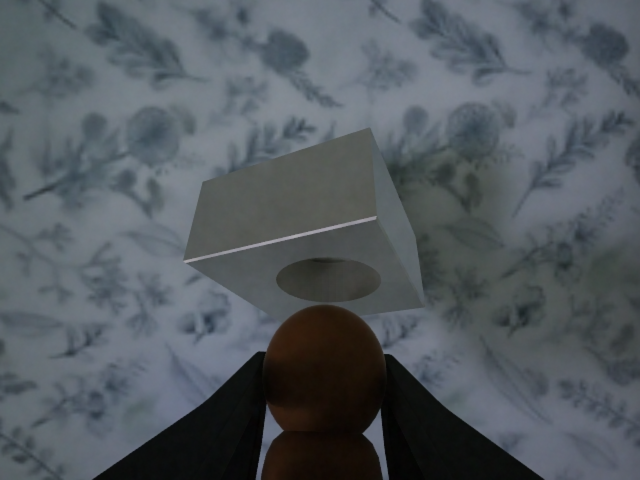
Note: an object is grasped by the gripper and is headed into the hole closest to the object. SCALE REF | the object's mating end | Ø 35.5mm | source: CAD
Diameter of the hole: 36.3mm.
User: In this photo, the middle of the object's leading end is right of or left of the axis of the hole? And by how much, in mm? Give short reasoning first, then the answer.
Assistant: Leading end at (325, 307), hole at (328, 282)
Gap along the axis ≈ 11.4 mm
Pushed straight in, it lands at (326, 274)
Its miss has a component of 2.3 px left
Scale that way ≈ 2.93 px/mm
Offset = 2.3 / 2.93 = 0.8 mm
Answer: left, 0.8 mm
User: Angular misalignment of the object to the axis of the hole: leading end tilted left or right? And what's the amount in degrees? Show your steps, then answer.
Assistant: Leading end at (325, 307)
30 mm back along its center line: (323, 411)
If it were straight, that would be at (324, 411)
The difference has a component of 1.1 px left
At about 3.63 px/mm, that's 1.1 / 3.63 = 0.3 mm
Its tail end leans asin(0.3 / 30) = 1° that way, so its leading end points right
Answer: right, 1 degree
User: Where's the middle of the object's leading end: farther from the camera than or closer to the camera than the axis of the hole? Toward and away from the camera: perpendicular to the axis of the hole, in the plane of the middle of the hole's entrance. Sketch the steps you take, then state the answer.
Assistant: Leading end at (325, 307), hole at (328, 282)
Gap along the axis ≈ 11.4 mm
Pushed straight in, it lands at (326, 274)
Its miss has a component of 8.0 px closer to the camera
Scale that way ≈ 1.27 px/mm
Offset = 8.0 / 1.27 = 6.3 mm
Answer: closer
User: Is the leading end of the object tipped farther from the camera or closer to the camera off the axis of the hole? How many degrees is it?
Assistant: closer, 3 degrees
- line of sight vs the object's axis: 72 degrees
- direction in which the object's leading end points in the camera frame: [0.03, -0.88, 0.48]
